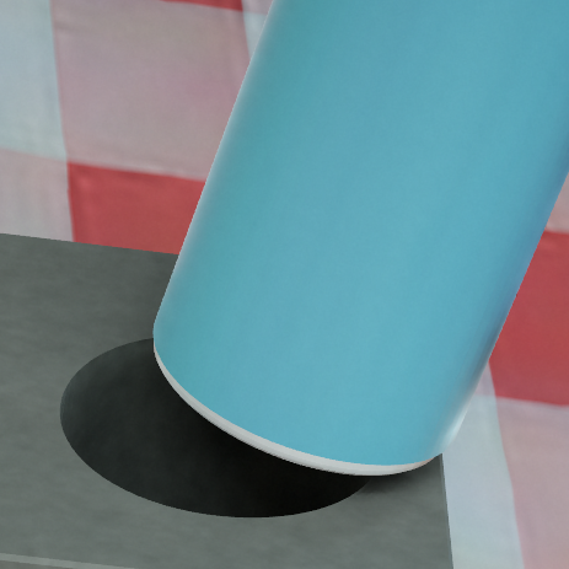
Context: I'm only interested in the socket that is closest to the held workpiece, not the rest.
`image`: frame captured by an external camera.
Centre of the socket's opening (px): [219, 424]
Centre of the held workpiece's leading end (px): [296, 395]
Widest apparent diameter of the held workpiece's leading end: 304 px
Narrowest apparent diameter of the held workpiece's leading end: 140 px
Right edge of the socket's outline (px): [381, 453]
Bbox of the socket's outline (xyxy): [60, 335, 380, 517]
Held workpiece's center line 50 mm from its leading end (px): [418, 87]
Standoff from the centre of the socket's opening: 0.0061 m
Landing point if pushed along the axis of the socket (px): [289, 431]
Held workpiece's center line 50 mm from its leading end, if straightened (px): [353, 83]
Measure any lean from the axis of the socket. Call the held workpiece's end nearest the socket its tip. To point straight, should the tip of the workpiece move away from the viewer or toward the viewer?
away
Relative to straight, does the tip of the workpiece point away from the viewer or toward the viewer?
toward
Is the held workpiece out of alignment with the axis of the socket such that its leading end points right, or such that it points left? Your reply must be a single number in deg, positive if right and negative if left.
-10
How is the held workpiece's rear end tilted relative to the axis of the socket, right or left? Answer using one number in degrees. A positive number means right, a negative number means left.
10
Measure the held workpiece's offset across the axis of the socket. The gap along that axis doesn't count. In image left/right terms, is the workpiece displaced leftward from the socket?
No
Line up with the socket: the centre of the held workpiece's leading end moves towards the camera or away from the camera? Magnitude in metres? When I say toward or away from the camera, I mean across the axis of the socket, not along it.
Towards, 0.0014 m
